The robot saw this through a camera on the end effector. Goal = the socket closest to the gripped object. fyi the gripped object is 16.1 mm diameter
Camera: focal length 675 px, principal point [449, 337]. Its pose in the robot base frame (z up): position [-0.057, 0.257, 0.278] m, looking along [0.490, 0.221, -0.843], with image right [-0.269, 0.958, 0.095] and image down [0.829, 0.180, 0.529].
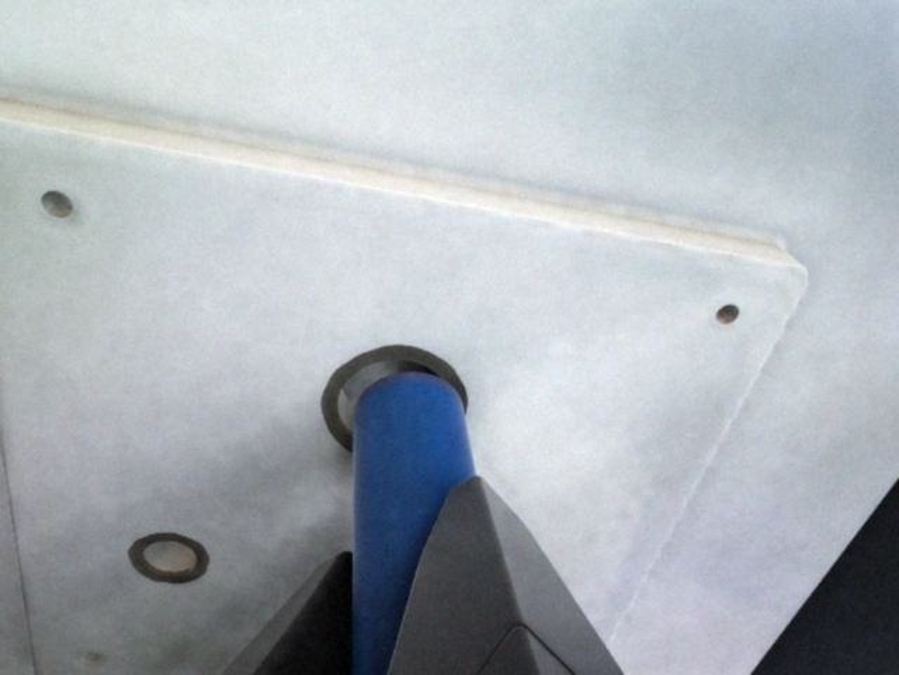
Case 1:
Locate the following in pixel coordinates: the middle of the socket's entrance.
[394, 407]

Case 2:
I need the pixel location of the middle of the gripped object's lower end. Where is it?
[408, 413]

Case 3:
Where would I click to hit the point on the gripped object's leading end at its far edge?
[410, 452]

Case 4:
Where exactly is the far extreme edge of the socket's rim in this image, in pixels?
[397, 450]

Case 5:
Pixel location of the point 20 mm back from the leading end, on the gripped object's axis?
[419, 520]

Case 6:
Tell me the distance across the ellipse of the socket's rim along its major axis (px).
114 px

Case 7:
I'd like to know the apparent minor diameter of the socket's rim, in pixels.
90 px

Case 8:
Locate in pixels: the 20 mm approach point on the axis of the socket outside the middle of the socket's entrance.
[399, 505]

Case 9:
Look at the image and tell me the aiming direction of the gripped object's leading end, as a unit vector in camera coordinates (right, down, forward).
[-0.11, -0.57, 0.81]

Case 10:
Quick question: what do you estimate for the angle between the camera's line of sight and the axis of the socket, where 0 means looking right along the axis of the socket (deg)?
38°

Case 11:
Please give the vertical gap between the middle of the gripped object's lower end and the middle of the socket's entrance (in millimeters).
2.6 mm

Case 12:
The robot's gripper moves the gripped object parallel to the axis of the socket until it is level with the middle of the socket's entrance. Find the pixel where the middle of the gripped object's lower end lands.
[407, 402]

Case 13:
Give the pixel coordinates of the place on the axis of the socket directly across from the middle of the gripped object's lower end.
[395, 418]

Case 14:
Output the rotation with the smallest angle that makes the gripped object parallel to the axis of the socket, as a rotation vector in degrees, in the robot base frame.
[2, -2, 0]

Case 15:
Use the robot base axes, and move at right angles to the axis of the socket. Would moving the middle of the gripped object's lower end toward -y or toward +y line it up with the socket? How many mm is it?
-y, 1.7 mm

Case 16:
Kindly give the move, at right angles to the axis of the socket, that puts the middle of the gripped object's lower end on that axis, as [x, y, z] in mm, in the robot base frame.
[1.3, -1.7, 0.0]

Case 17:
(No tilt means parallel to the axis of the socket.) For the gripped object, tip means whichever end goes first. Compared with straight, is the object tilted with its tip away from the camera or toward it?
It's tilted with its tip toward the camera.

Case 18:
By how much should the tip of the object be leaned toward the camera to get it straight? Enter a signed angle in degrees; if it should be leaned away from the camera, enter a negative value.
-3°

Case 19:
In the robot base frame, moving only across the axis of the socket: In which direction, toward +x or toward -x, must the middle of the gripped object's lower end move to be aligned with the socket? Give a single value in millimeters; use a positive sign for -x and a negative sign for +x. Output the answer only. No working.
-1.3

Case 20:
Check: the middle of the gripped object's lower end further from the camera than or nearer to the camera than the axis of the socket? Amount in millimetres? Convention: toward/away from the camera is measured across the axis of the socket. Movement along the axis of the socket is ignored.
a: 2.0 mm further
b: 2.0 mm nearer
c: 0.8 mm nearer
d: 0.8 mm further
c

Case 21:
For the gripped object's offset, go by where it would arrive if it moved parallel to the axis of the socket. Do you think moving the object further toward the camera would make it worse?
Yes

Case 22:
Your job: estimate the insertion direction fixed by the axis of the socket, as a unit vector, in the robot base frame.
[0.00, 0.00, -1.00]
